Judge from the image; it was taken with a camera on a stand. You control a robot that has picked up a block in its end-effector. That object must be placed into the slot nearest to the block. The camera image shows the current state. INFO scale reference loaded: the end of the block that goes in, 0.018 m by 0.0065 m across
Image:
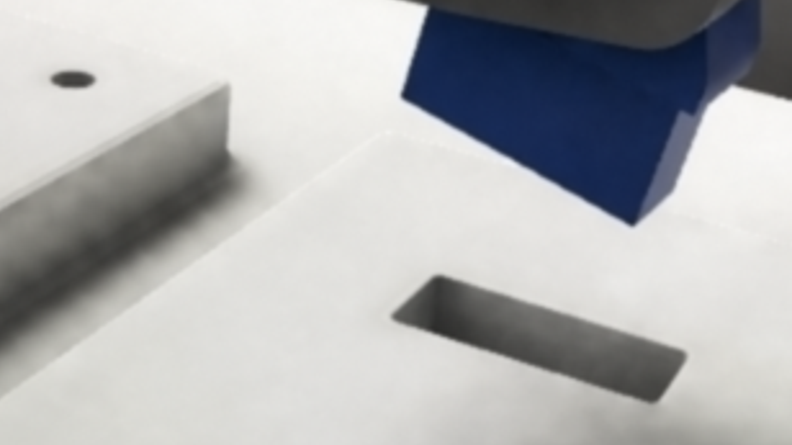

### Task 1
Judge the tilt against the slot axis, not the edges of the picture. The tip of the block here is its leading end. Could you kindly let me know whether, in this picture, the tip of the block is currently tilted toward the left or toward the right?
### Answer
The tip is tilted toward the left.
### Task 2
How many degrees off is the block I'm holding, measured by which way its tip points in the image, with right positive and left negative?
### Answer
-11°
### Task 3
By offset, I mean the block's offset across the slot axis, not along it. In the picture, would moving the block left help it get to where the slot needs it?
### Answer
No
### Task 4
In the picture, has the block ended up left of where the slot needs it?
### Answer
Yes
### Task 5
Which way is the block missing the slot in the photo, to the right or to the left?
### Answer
It's missing it to the left.
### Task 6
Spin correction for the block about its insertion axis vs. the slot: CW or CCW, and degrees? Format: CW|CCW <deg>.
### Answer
CCW 4
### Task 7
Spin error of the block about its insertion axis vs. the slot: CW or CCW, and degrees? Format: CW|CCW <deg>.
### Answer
CW 4
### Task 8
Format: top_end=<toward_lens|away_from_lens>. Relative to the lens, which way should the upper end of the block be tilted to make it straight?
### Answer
top_end=away_from_lens
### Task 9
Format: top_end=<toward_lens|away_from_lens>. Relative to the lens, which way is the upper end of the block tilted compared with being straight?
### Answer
top_end=toward_lens
